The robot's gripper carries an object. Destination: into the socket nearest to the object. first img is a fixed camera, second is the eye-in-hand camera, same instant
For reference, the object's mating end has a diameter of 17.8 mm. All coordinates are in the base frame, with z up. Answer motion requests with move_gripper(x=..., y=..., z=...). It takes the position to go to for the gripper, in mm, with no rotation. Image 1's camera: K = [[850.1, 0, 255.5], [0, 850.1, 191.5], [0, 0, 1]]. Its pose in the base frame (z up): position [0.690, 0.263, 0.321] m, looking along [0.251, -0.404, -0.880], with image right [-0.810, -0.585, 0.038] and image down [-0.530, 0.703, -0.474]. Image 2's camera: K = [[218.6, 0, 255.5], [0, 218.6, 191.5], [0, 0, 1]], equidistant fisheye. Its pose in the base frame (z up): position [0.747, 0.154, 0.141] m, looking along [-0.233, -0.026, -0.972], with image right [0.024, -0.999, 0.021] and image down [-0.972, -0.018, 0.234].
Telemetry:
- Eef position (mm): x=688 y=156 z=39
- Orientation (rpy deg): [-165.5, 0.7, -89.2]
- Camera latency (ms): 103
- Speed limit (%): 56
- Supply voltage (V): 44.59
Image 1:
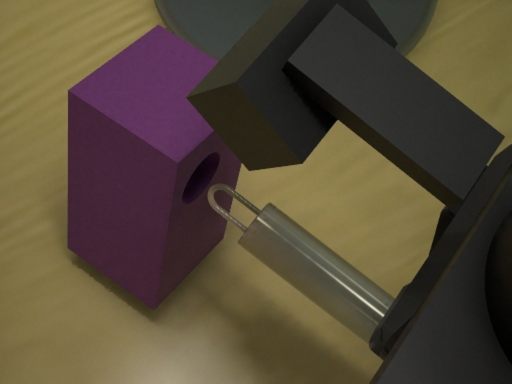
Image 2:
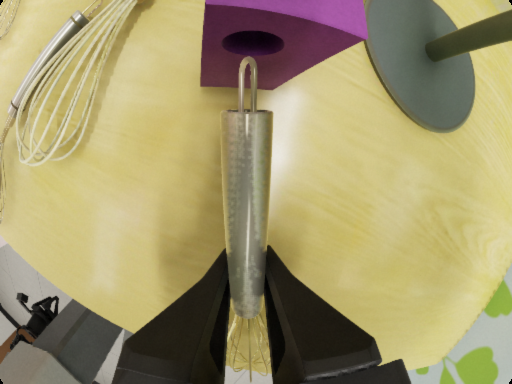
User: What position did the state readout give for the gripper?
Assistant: x=688 y=156 z=39
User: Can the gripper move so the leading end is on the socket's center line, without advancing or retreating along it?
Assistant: move_gripper(x=688, y=154, z=39)
